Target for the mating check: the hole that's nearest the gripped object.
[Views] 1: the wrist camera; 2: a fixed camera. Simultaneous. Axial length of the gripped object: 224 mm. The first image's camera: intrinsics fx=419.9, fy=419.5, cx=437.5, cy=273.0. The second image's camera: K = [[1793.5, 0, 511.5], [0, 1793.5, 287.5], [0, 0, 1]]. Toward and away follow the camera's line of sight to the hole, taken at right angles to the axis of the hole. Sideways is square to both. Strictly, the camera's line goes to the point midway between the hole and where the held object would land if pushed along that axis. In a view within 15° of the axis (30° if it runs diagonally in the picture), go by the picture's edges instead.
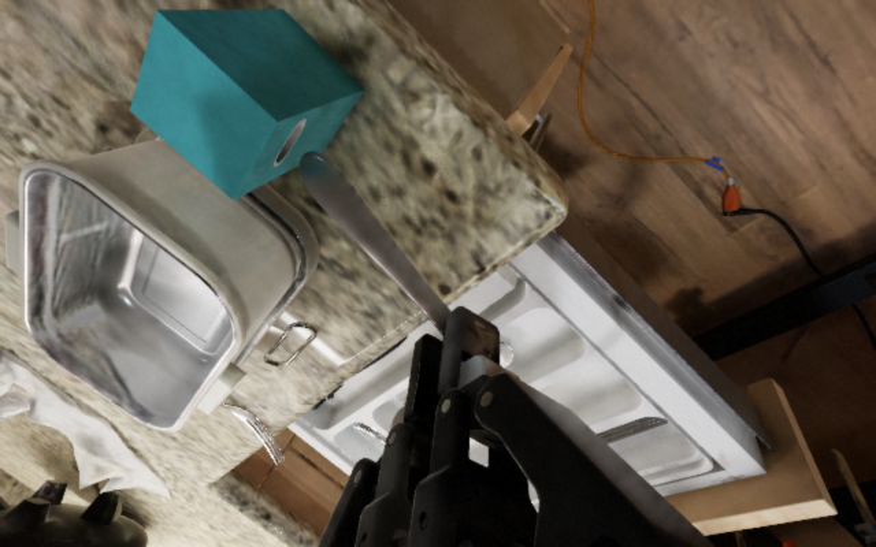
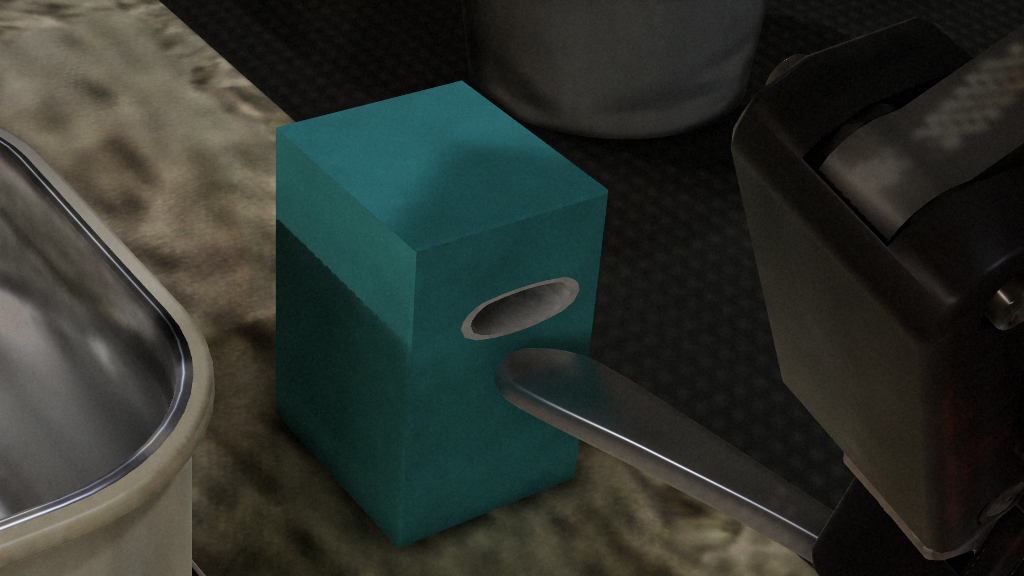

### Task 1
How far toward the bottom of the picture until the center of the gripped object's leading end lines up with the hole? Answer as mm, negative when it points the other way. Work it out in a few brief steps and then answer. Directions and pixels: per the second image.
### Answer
Leading end at [513, 359], hole at [521, 308]
Gap along the axis ≈ 4.8 mm
Pushed straight in, it lands at [497, 345]
Its miss has a component of 42.8 px toward the bottom of the picture
Scale that way ≈ 5.62 px/mm
Offset = 42.8 / 5.62 = 7.6 mm
=> -7.6

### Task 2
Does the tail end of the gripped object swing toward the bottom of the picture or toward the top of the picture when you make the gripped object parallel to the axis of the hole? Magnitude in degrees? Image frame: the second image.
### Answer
8° down

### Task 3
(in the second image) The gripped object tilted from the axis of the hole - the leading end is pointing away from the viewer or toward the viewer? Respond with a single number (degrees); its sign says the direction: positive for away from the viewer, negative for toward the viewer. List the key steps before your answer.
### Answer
Leading end at [513, 359]
50 mm back along its center line: [697, 469]
If it were straight, that would be at [693, 522]
The difference has a component of 26.3 px toward the viewer
At about 3.47 px/mm, that's 26.3 / 3.47 = 7.6 mm
Its tail end leans asin(7.6 / 50) = 9° that way, so its leading end points away from the viewer
=> +9

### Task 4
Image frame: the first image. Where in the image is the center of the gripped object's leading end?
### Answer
[303, 156]

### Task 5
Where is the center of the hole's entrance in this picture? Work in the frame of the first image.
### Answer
[289, 143]

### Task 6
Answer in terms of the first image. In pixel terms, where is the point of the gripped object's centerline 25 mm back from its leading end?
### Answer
[342, 202]

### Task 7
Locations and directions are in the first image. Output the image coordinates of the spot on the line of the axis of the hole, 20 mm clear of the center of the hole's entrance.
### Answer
[329, 180]

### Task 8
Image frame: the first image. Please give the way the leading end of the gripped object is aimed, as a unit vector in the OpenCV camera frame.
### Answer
[-0.65, -0.76, 0.01]

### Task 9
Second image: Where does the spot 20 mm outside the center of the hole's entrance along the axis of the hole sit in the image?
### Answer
[588, 367]

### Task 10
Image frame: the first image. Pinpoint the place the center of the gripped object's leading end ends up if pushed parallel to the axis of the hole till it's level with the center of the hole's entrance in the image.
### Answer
[293, 147]
